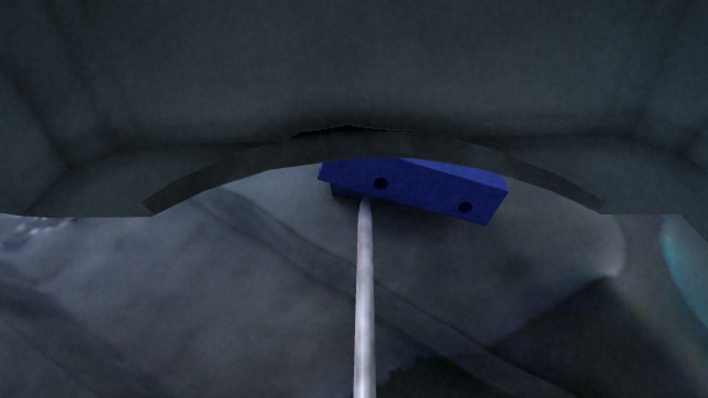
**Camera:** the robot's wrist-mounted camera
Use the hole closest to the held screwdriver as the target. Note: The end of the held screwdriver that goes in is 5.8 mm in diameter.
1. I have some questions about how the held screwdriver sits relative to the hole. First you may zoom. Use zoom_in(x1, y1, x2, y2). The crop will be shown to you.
zoom_in(300, 130, 420, 250)
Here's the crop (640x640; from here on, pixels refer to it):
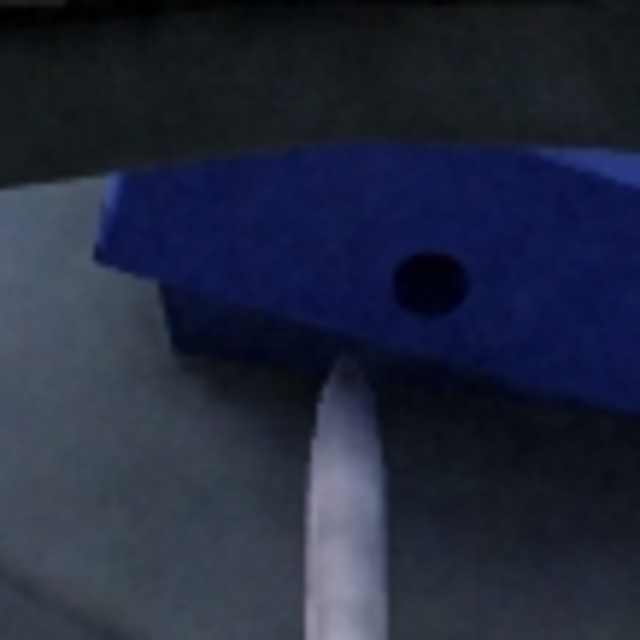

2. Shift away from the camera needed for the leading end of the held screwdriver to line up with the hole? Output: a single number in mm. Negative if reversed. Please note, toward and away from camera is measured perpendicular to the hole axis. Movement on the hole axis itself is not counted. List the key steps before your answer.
Leading end at (346, 360), hole at (430, 284)
Gap along the axis ≈ 7.5 mm
Pushed straight in, it lands at (346, 309)
Its miss has a component of 22.3 px away from the camera
Scale that way ≈ 9.66 px/mm
Offset = 22.3 / 9.66 = 2.3 mm
Answer: -2.3

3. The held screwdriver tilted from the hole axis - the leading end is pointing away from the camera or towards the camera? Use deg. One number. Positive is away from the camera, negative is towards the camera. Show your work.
Leading end at (346, 360)
30 mm back along its center line: (348, 582)
If it were straight, that would be at (345, 603)
The difference has a component of 19.7 px towards the camera
At about 10.41 px/mm, that's 19.7 / 10.41 = 1.9 mm
Its back end leans asin(1.9 / 30) = 4° that way, so its leading end points away from the camera
Answer: +4

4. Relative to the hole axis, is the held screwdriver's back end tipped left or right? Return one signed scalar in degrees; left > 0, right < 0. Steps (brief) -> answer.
Leading end at (346, 360)
30 mm back along its center line: (348, 582)
If it were straight, that would be at (345, 603)
The difference has a component of 4.0 px right
At about 13.78 px/mm, that's 4.0 / 13.78 = 0.3 mm
Its back end leans asin(0.3 / 30) = 1° that way, so its leading end points left
Answer: -1

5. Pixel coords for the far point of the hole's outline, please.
(430, 317)

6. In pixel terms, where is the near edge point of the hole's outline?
(430, 251)

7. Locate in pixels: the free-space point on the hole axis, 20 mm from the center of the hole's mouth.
(437, 428)

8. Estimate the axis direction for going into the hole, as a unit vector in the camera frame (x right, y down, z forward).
[0.03, -0.59, 0.81]

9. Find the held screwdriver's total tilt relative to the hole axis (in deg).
4
